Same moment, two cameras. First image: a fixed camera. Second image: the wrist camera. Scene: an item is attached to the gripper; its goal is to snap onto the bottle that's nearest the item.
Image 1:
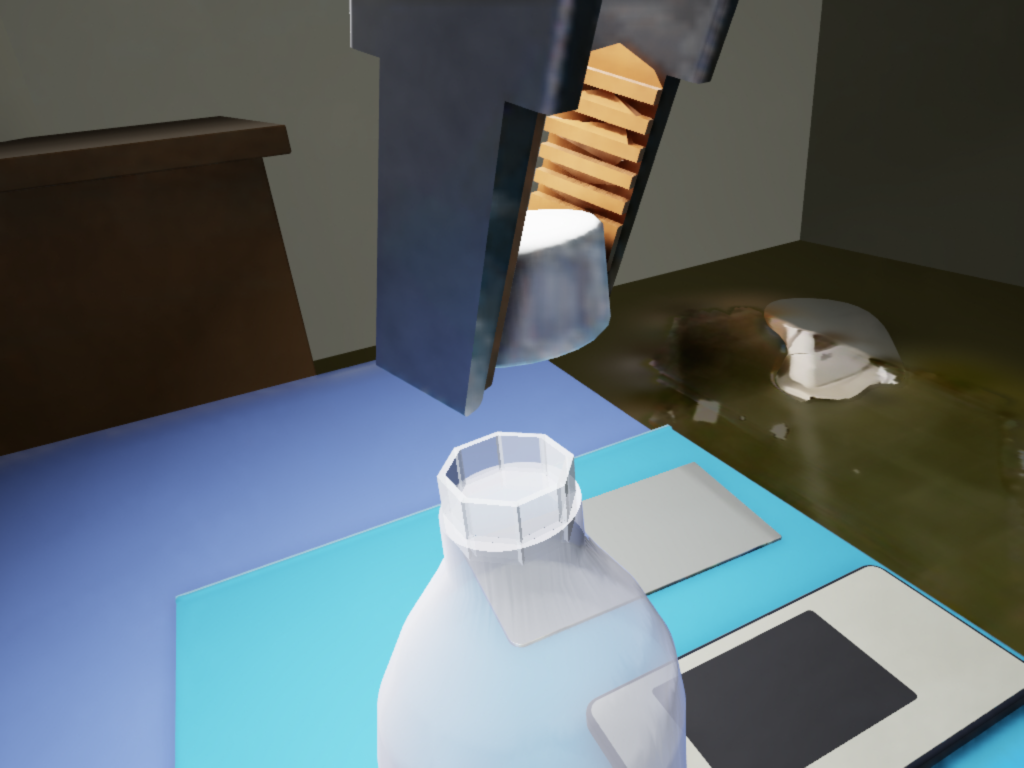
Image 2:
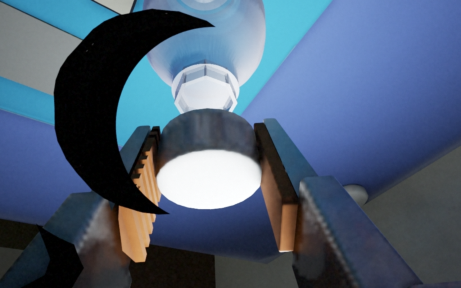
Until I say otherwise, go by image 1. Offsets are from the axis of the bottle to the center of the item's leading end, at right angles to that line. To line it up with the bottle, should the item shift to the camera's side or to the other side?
the other side

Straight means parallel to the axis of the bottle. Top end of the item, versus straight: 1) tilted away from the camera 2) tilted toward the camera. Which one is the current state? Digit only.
1

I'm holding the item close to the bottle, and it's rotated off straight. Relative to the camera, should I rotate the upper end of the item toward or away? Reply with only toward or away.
toward

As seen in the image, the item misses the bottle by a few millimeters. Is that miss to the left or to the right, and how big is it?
To the right, 3.8 mm

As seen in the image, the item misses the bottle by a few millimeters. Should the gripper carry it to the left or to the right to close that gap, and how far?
To the left, 3.8 mm

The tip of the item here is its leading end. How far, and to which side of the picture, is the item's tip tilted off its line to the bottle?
2° to the right

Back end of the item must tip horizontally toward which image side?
Right
